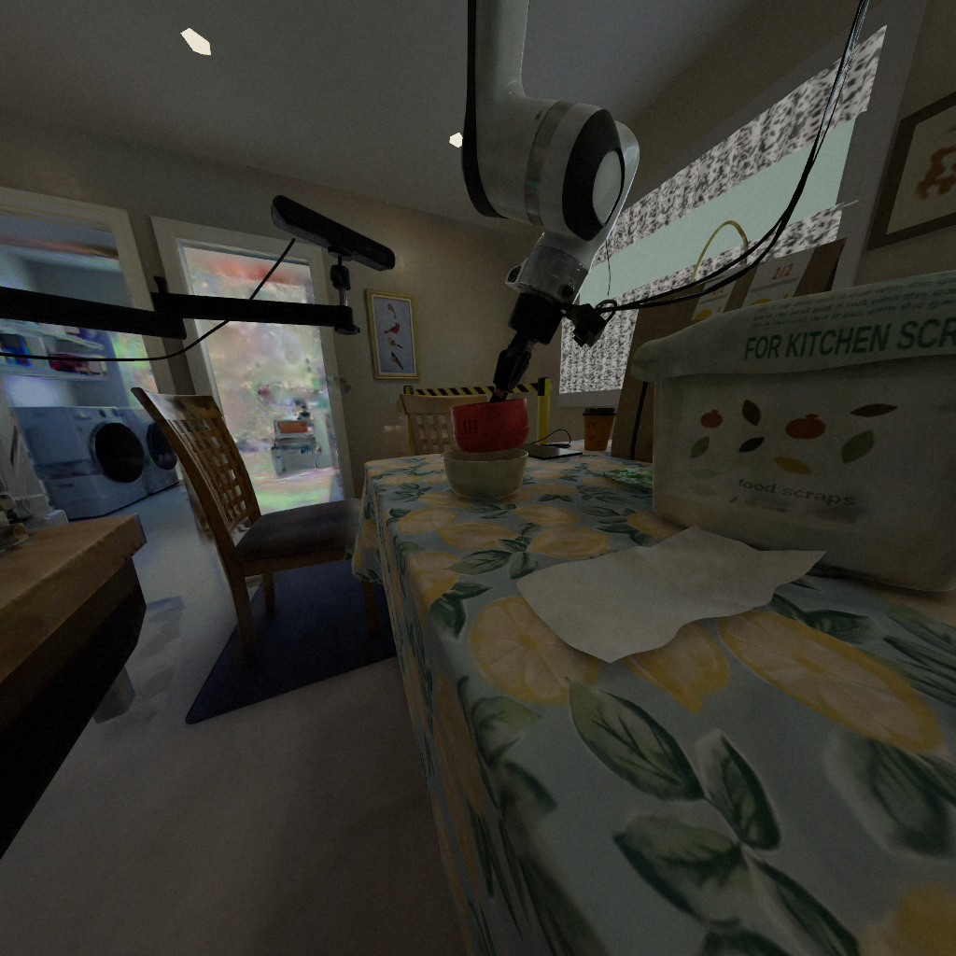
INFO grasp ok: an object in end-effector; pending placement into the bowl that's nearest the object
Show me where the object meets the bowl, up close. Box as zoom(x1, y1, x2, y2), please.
zoom(440, 330, 630, 520)
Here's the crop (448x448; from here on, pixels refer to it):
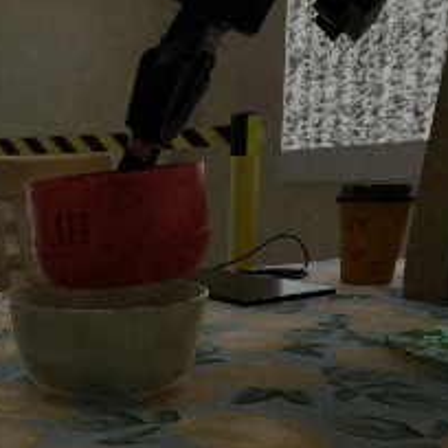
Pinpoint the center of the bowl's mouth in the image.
(104,291)
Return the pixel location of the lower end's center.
(123,273)
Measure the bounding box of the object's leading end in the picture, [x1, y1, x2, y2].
[48, 260, 200, 290]
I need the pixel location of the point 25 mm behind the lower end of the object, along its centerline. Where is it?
(119,238)
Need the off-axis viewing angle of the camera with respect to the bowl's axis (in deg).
81
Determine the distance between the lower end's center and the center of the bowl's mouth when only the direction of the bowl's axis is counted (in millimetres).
12.2
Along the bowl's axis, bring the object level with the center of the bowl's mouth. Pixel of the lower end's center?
(123,291)
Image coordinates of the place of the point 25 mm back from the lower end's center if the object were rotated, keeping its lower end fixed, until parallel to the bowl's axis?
(122,237)
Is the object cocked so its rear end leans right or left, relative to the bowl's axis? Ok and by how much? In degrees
5 deg left
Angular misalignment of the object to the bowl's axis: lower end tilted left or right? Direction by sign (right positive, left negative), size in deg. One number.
5
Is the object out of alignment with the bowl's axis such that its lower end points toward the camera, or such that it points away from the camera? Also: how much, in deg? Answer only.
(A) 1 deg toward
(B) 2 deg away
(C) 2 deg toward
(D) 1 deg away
B
